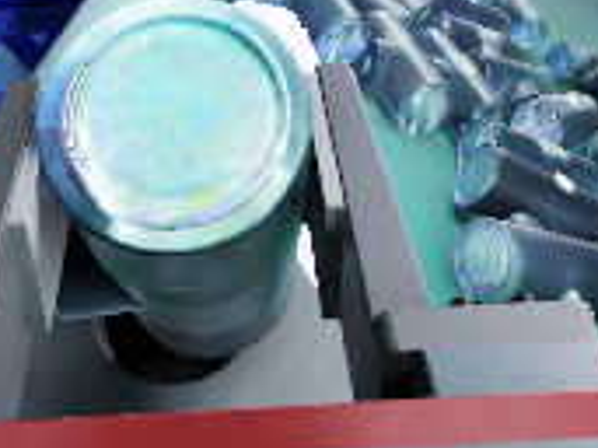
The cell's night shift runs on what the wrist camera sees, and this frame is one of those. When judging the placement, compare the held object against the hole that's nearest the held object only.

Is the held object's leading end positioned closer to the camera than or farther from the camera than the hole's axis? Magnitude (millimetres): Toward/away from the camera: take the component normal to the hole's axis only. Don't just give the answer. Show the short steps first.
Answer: Leading end at [210, 267], hole at [175, 290]
Gap along the axis ≈ 3.1 mm
Pushed straight in, it lands at [211, 270]
Its miss has a component of 5.9 px farther from the camera
Scale that way ≈ 3.58 px/mm
Offset = 5.9 / 3.58 = 1.6 mm
So: Farther, 1.6 mm

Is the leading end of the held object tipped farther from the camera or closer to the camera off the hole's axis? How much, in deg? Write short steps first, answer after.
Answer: If it were straight, the held object would be seen about 17° from end-on
It's seen about 14° from end-on
Its rear end leans 17 - 14 = 3° closer to the camera, so its leading end points farther from the camera
So: Farther, 3°

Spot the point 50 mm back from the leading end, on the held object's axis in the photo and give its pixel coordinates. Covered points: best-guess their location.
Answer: [198, 214]

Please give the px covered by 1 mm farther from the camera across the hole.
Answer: 3.6

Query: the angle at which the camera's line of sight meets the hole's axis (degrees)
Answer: 17°
